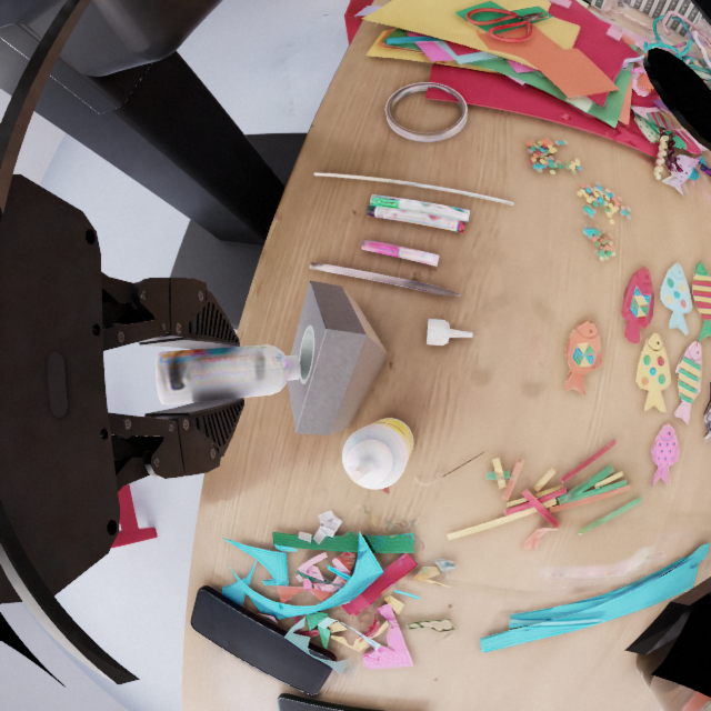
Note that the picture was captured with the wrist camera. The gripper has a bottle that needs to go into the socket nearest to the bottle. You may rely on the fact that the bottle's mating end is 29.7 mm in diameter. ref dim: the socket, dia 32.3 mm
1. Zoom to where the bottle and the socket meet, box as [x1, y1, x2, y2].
[120, 200, 380, 460]
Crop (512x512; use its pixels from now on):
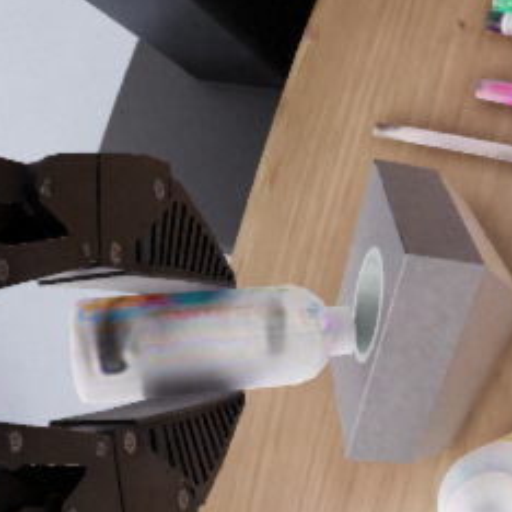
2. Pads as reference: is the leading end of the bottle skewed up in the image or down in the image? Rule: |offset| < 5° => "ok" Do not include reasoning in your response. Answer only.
ok
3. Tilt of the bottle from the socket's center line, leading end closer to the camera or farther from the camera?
farther
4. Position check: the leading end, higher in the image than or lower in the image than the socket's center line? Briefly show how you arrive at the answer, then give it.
Leading end at (347, 329), socket at (366, 304)
Gap along the axis ≈ 5.7 mm
Pushed straight in, it lands at (364, 331)
Its miss has a component of 27.0 px down in the image
Scale that way ≈ 3.08 px/mm
Offset = 27.0 / 3.08 = 8.8 mm
=> lower
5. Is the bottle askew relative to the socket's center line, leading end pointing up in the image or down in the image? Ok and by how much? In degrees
10° up
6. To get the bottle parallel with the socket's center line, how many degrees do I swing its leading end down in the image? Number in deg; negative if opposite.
10
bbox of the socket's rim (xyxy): [354, 255, 380, 354]
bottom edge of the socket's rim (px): (361, 354)
